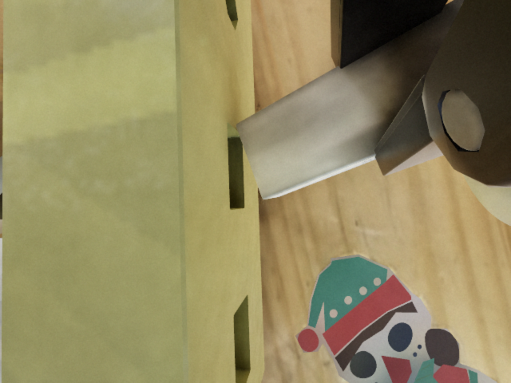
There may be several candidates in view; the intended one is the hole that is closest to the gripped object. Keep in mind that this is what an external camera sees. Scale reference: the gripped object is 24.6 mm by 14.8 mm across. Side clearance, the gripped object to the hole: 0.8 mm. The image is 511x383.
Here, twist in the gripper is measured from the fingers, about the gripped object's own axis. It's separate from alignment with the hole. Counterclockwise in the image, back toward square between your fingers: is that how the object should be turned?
No

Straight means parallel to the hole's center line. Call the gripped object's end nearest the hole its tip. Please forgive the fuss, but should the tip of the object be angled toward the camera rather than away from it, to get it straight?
Yes

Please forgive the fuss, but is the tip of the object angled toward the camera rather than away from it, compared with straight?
No

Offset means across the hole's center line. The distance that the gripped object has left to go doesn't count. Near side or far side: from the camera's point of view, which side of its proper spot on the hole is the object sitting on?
Far side

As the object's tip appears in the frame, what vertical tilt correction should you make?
Tip tilted up

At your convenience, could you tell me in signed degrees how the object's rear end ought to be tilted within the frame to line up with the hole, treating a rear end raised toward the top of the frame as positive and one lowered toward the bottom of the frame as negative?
-19°

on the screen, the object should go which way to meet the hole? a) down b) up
a

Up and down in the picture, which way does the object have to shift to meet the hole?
Down

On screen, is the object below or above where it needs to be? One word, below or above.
above
